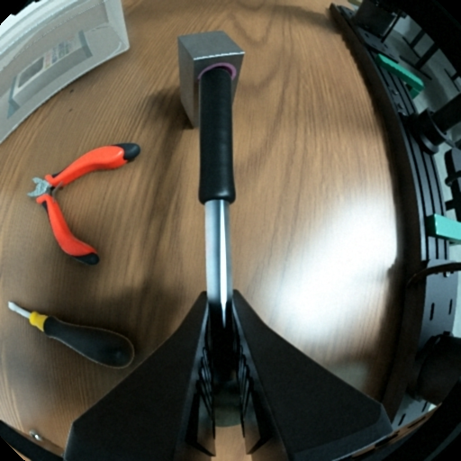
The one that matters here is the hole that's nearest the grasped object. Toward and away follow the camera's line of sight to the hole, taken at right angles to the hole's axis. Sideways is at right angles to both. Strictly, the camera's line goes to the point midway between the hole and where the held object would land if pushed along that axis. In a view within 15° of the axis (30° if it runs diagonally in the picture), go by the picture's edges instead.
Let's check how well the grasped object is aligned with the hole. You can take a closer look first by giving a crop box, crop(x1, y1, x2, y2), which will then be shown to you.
crop(160, 20, 330, 190)
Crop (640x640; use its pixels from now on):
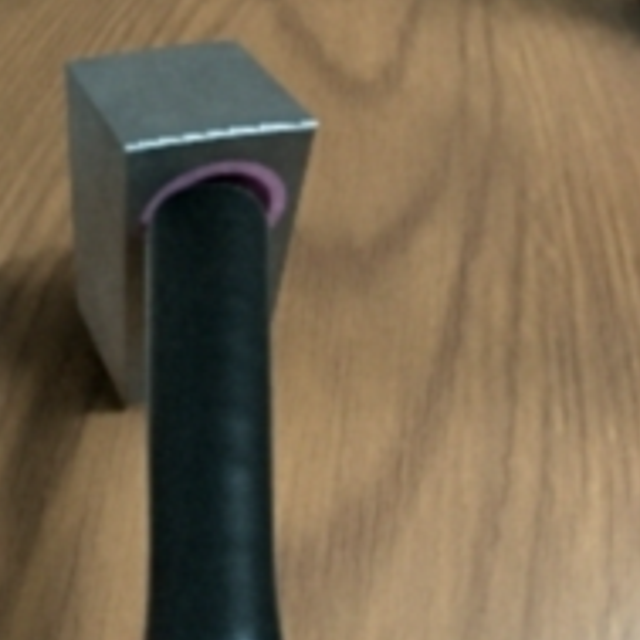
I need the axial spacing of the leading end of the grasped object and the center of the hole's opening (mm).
3.4
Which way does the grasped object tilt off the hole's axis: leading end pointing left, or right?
Right
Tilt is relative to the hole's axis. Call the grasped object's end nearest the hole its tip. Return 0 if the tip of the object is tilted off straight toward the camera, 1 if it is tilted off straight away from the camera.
1
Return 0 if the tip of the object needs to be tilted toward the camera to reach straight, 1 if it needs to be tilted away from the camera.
0
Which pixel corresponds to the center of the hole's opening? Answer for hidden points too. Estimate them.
(214, 214)
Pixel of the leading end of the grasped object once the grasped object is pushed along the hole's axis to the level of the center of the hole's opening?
(201, 199)
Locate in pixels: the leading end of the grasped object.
(209, 210)
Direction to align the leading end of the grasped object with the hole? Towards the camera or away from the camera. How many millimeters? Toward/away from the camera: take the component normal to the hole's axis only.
4.7 mm away
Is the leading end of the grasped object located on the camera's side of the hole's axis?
Yes
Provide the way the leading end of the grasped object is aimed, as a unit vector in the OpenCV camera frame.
[-0.03, -0.98, 0.18]
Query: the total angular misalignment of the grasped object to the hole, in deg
22
